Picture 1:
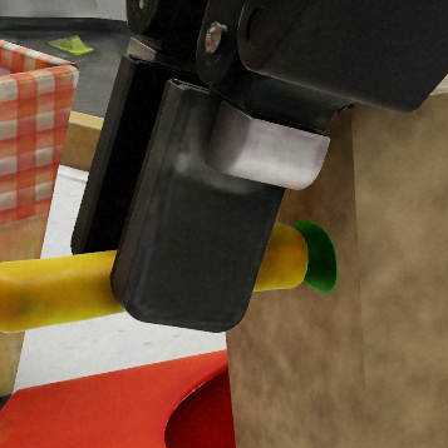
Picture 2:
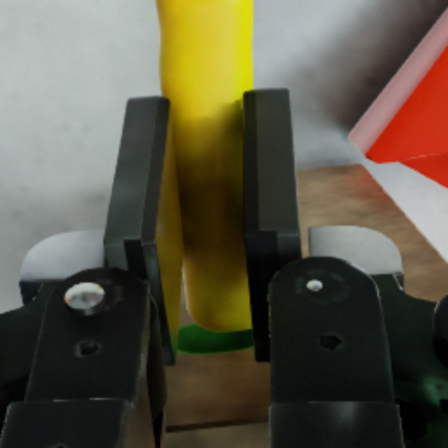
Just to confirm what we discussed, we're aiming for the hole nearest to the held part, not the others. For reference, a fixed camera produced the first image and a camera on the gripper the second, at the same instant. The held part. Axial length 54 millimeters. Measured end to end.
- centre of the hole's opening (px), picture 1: (314, 256)
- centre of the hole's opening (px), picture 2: (219, 336)

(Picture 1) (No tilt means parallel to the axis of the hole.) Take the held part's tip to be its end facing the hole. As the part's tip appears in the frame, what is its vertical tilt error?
Tip tilted down

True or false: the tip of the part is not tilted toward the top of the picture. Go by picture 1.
True
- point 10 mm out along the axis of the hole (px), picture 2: (213, 274)
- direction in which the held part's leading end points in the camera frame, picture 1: [0.80, -0.17, 0.58]

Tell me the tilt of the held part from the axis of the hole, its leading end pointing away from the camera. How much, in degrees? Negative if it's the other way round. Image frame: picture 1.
1

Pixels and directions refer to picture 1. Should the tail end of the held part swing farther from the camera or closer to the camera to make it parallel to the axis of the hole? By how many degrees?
1 degree farther
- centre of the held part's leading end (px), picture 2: (233, 322)
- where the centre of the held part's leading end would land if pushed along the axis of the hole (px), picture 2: (234, 336)

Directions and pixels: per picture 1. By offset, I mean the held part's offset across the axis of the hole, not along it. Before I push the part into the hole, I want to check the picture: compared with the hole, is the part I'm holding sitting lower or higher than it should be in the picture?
higher

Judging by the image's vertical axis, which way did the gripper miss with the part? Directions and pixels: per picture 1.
Up
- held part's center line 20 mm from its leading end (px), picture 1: (191, 267)
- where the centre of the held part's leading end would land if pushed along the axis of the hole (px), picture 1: (308, 250)
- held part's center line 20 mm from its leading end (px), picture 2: (221, 197)
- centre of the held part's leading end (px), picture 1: (296, 252)

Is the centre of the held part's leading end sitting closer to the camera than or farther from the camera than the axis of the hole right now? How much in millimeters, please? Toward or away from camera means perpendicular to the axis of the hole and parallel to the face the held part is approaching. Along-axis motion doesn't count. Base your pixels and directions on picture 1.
1.9 mm farther

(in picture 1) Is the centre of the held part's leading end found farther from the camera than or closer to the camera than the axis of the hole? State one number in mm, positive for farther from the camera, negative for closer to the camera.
1.9
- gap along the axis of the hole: 2.3 mm
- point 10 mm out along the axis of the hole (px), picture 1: (264, 266)
